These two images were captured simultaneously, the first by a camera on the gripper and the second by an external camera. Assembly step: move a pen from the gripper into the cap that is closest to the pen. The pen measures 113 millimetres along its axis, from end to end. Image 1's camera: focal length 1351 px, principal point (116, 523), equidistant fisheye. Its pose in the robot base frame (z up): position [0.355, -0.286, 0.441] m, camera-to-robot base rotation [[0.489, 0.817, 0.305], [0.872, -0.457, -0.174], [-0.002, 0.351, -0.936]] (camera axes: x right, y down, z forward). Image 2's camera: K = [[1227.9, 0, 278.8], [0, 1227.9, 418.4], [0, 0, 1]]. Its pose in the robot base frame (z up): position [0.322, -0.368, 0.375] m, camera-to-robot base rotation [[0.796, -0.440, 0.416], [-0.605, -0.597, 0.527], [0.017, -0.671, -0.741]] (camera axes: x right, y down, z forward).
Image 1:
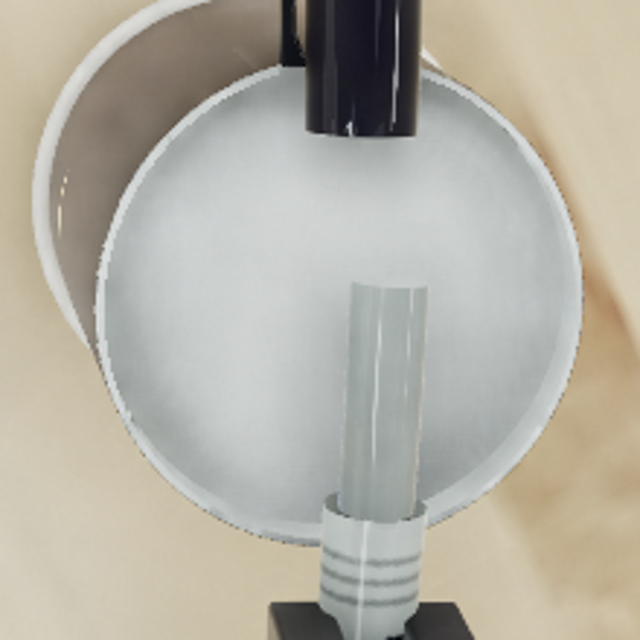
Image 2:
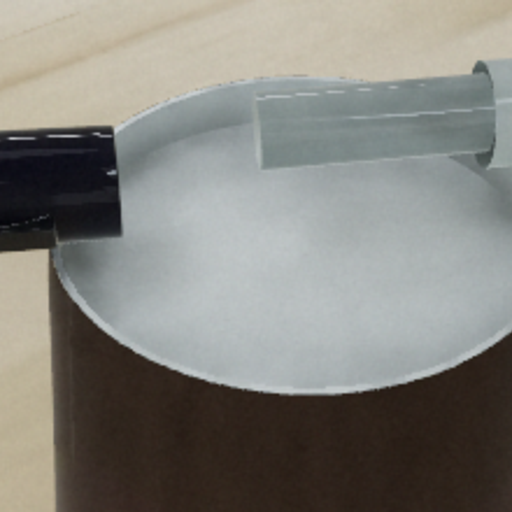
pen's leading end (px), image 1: (389, 281)
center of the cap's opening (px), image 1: (361, 134)
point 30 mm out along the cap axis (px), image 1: (351, 390)
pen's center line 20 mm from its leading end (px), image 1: (379, 452)
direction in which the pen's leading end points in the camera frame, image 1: [0.01, -0.94, -0.33]
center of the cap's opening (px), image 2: (118, 181)
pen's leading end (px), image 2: (256, 131)
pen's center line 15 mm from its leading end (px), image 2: (384, 121)
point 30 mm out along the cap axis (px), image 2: (376, 165)
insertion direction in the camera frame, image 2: [-0.99, 0.09, -0.11]
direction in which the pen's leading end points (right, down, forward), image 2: [-0.99, 0.10, -0.08]
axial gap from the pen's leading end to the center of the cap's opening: 16.3 mm
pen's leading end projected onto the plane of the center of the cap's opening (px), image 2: (115, 140)
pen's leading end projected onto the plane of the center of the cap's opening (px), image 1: (395, 137)
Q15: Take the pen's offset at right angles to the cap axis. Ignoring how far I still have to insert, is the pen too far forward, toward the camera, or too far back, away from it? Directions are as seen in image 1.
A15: It's too far forward.
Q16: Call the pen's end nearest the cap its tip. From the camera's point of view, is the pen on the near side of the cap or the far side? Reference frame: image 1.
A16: The near side.
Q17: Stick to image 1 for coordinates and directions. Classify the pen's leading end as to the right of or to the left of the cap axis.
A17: right
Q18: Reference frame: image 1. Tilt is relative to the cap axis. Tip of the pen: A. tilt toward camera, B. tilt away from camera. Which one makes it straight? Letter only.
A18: A
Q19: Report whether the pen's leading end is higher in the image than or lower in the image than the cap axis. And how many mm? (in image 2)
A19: 4.6 mm higher
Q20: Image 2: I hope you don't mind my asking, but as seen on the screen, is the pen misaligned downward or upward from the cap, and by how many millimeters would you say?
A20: Upward, 4.6 mm
